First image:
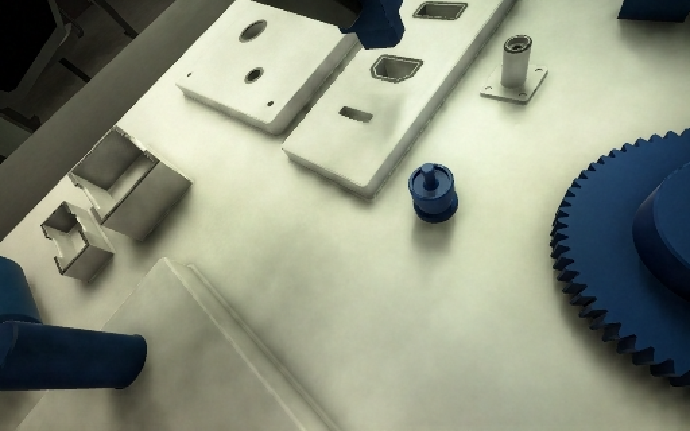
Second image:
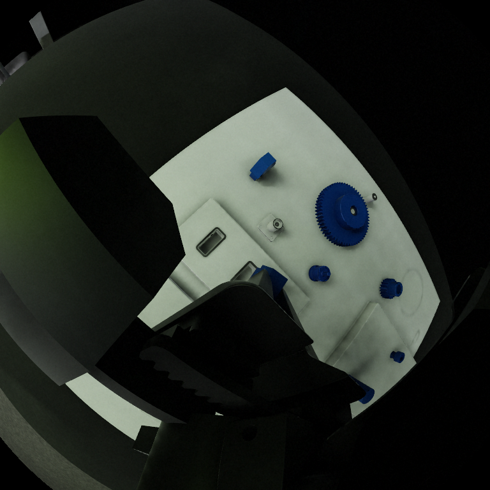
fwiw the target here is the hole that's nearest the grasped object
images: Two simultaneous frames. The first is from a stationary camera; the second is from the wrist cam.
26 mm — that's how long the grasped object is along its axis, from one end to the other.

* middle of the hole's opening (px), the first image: [393, 68]
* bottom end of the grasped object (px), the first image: [382, 40]
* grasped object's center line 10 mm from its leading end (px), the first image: [371, 17]
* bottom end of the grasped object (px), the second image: [254, 280]
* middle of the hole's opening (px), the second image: [246, 277]
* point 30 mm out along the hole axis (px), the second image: [257, 279]
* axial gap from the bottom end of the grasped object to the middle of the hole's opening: 15 mm
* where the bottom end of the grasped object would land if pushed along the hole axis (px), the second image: [249, 278]
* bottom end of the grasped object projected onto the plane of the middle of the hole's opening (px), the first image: [391, 73]

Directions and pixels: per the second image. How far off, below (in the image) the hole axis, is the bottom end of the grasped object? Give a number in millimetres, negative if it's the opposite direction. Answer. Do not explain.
+1

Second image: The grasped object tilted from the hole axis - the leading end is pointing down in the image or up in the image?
up

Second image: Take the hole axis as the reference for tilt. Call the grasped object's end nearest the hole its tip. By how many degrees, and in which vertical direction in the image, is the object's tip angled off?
8° up

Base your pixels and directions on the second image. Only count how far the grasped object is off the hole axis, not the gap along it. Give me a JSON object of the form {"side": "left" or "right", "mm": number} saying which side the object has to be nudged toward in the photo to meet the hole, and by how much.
{"side": "left", "mm": 2}

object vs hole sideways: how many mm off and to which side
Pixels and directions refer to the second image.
2 mm, right

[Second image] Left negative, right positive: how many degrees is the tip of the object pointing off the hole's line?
-6°

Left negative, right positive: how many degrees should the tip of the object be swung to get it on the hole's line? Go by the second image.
6°

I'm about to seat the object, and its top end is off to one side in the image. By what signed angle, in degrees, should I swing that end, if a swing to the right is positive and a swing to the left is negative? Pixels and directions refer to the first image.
8°

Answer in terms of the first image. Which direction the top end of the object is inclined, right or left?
It is inclined to the left.
